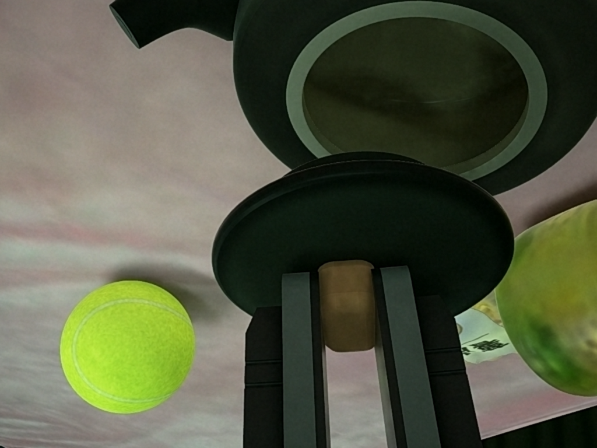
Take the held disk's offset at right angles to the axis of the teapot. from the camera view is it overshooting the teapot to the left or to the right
to the left
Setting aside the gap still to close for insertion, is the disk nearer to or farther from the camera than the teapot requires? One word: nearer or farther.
farther
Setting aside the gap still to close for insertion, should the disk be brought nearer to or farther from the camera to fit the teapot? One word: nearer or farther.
nearer
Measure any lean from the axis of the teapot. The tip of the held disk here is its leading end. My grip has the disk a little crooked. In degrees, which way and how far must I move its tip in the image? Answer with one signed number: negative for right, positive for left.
-8°
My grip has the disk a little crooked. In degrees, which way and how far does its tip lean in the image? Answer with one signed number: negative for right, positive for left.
8°
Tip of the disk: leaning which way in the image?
Left
